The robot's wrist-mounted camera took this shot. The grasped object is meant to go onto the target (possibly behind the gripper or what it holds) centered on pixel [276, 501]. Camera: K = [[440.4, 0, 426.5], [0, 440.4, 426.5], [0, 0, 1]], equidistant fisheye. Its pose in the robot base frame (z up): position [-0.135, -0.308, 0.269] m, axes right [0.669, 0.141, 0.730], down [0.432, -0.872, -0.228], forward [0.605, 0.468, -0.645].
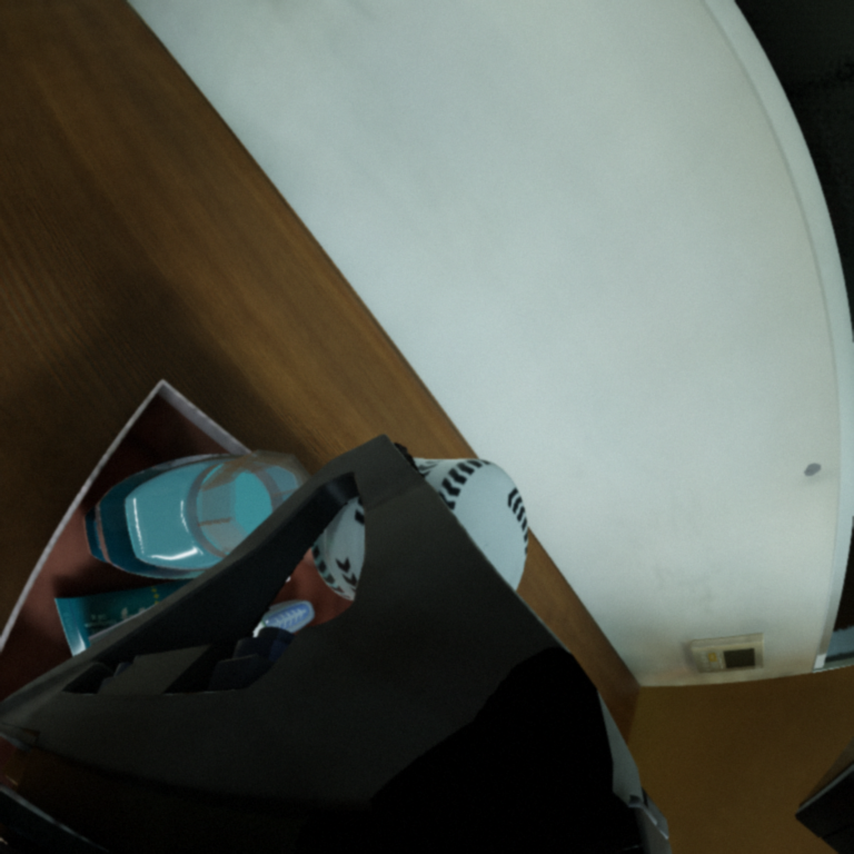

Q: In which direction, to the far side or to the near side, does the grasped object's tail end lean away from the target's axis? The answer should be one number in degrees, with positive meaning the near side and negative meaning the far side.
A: +2
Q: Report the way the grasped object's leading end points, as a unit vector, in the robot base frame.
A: [-0.02, 0.13, -0.99]
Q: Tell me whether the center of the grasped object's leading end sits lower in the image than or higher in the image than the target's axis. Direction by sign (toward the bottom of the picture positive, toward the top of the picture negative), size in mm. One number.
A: +10
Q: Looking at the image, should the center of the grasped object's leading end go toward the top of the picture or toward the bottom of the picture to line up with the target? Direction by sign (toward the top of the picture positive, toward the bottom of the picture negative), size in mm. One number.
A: +10
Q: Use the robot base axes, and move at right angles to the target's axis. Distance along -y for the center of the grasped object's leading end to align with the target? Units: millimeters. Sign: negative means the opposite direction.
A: -3
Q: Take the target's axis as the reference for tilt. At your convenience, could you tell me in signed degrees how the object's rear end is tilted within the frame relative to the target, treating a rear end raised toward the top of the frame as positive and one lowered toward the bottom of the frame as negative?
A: -8°
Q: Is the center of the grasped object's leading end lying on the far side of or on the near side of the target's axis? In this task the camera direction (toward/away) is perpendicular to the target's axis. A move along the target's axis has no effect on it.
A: Far side
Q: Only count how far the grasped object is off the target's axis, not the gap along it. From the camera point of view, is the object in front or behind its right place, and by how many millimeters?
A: Behind, 14 mm
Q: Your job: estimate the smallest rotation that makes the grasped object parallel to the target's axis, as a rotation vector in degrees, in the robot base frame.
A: [-8, -1, 0]
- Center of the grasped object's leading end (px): [367, 532]
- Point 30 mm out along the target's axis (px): [350, 486]
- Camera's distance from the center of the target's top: 10.9 cm
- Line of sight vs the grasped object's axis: 39°
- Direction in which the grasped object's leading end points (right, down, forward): [-0.72, 0.10, 0.69]
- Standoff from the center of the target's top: 16 mm
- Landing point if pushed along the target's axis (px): [327, 535]
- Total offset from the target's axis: 17 mm
